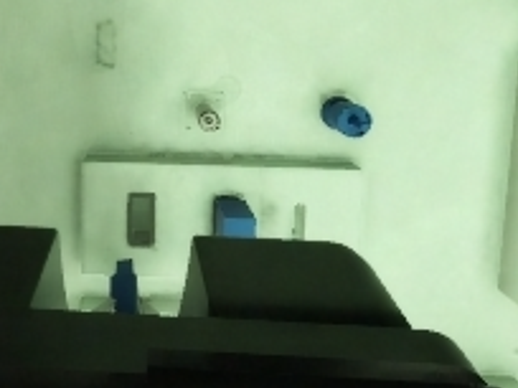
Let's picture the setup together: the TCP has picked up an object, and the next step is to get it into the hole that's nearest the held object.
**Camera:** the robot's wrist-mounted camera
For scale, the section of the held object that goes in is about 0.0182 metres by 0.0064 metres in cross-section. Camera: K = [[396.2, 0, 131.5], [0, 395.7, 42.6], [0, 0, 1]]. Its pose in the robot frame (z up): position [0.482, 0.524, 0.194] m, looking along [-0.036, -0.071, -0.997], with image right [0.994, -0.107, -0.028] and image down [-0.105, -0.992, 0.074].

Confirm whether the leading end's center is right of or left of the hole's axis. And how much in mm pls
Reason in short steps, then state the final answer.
Leading end at [127, 281], hole at [140, 220]
Gap along the axis ≈ 14.5 mm
Pushed straight in, it lands at [128, 258]
Its miss has a component of 10.6 px left
Scale that way ≈ 2.38 px/mm
Offset = 10.6 / 2.38 = 4.5 mm
Final answer: Left, 4.5 mm

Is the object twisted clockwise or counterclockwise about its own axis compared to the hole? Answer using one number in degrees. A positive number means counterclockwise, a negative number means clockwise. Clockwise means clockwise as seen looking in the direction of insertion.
8

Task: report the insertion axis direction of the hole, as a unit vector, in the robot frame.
[0.00, 0.00, -1.00]

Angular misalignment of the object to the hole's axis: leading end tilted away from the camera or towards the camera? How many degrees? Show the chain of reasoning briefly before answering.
Leading end at [127, 281]
10 mm back along its center line: [126, 300]
If it were straight, that would be at [126, 300]
The difference has a component of 0.5 px away from the camera
At about 2.62 px/mm, that's 0.5 / 2.62 = 0.2 mm
Its back end leans asin(0.2 / 10) = 1° that way, so its leading end points towards the camera
Final answer: Towards, 1 deg

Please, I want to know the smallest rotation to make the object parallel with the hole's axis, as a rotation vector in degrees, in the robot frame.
[-1, 0, 0]

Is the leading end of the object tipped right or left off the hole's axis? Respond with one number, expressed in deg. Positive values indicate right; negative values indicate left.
0

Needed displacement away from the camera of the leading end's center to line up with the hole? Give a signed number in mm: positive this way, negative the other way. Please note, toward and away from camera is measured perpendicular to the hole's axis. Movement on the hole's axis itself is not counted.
-17.2

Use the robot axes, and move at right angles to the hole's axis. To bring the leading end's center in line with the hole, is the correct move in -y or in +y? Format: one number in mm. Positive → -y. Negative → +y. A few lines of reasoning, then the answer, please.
Move right ≈ 4.5 mm, along [0.99, -0.14, 0.00]
Move away from the camera ≈ -17.2 mm, along [-0.14, -0.99, 0.00]
y: 4.5 × -0.14 + -17.2 × -0.99 = 16.4 mm
Final answer: -16.4

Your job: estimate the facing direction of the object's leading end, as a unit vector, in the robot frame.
[-0.01, 0.02, -1.00]

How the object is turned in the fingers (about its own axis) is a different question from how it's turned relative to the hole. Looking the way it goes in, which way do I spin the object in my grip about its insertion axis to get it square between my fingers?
Clockwise

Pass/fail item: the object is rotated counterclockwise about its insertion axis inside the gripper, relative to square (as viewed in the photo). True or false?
True
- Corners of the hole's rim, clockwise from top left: [132, 197], [150, 198], [149, 242], [131, 241]
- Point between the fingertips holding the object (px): [125, 310]
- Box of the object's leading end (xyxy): [116, 258, 138, 304]
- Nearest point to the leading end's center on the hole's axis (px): [140, 239]
